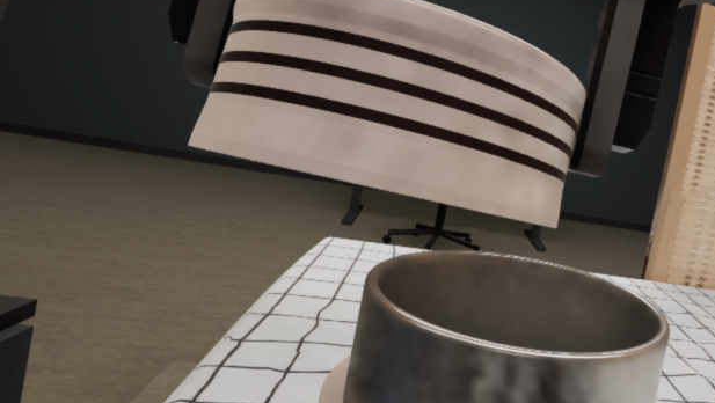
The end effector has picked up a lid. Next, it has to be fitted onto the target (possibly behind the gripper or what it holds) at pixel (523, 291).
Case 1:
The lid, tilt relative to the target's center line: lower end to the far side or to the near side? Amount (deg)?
Near side, 9°

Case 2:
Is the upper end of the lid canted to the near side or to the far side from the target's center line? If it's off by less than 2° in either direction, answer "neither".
Far side
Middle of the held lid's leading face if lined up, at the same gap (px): (537, 221)
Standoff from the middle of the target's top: 13 mm
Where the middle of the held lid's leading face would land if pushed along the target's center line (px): (377, 260)
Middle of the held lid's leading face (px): (390, 191)

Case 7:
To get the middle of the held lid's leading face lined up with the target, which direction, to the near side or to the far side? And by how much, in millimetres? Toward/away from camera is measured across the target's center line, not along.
Near side, 6 mm

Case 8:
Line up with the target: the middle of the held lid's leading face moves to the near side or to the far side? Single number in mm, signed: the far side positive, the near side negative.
-6
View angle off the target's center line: 73°
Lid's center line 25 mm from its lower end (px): (425, 64)

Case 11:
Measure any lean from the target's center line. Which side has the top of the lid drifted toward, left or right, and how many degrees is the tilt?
Right, 3°

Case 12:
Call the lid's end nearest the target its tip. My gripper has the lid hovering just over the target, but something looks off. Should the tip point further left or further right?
Further right.
